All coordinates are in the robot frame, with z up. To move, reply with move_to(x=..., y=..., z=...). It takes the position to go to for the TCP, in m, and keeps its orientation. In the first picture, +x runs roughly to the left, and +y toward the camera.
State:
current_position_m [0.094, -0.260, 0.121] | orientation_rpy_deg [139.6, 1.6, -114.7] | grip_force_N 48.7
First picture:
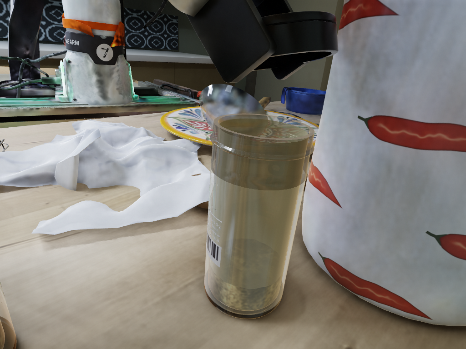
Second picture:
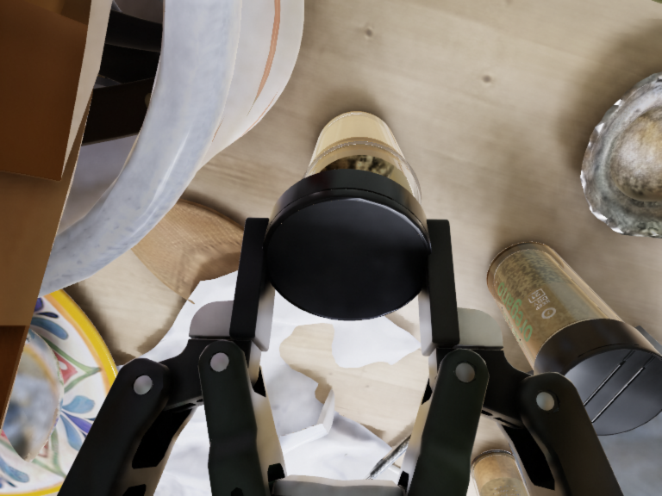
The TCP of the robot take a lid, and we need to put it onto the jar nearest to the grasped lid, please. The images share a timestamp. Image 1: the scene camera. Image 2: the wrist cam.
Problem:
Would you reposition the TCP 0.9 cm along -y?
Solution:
move_to(x=0.094, y=-0.269, z=0.121)
